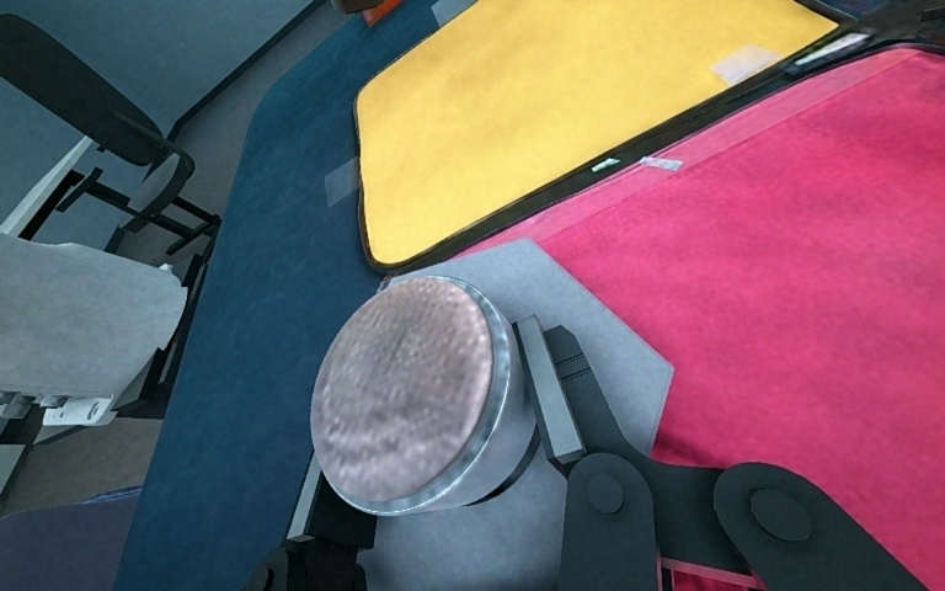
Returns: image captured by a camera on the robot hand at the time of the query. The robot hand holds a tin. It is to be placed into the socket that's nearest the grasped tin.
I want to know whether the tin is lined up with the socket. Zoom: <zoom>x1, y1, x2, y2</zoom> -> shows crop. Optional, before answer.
<zoom>250, 191, 650, 591</zoom>
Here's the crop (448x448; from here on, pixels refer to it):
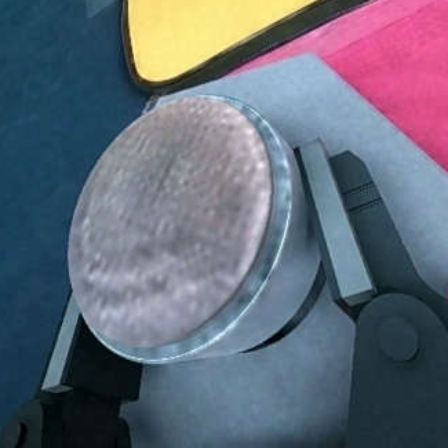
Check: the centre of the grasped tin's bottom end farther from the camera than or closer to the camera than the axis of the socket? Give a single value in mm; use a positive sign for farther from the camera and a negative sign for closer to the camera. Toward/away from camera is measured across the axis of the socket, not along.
-2.7
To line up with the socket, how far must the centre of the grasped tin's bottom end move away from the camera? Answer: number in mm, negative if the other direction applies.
+2.7
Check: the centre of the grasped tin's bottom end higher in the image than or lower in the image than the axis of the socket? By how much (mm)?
0.2 mm lower
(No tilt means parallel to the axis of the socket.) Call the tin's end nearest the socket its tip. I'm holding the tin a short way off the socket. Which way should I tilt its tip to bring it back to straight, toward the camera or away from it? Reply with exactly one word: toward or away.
away
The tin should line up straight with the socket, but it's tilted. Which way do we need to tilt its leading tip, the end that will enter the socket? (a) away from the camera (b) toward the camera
a
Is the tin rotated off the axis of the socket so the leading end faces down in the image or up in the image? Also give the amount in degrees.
4° down
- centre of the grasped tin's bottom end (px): (222, 227)
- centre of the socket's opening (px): (230, 229)
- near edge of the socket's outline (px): (332, 257)
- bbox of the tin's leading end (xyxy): [139, 134, 325, 354]
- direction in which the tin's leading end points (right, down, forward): [0.43, 0.47, 0.77]
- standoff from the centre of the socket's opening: 9.8 mm
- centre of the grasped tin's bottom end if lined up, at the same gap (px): (214, 224)
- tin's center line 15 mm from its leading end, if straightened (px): (192, 219)
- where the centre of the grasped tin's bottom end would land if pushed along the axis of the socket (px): (238, 232)
